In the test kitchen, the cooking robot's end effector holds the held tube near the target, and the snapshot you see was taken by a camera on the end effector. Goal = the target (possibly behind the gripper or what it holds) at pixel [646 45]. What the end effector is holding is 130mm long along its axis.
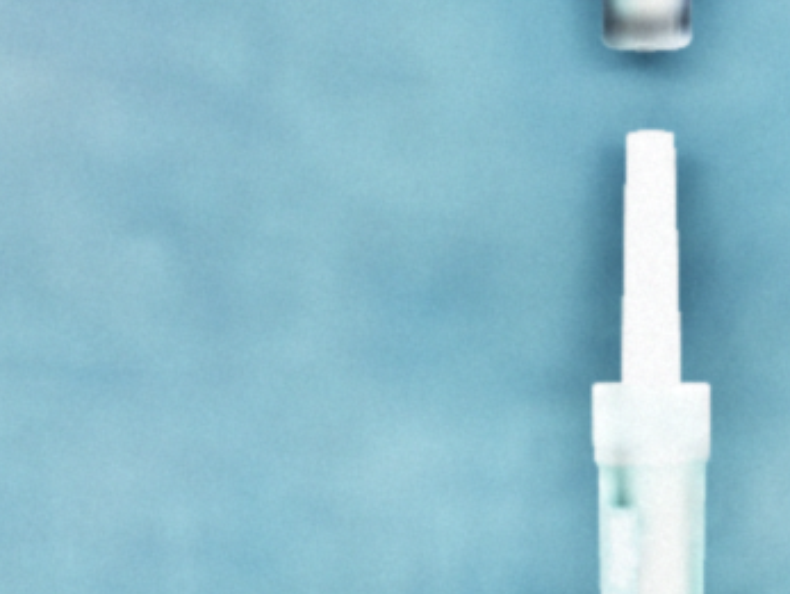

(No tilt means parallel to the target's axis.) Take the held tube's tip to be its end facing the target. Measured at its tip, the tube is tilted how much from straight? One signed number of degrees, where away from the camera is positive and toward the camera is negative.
+19.8°

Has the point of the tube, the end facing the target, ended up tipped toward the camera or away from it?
Away from it
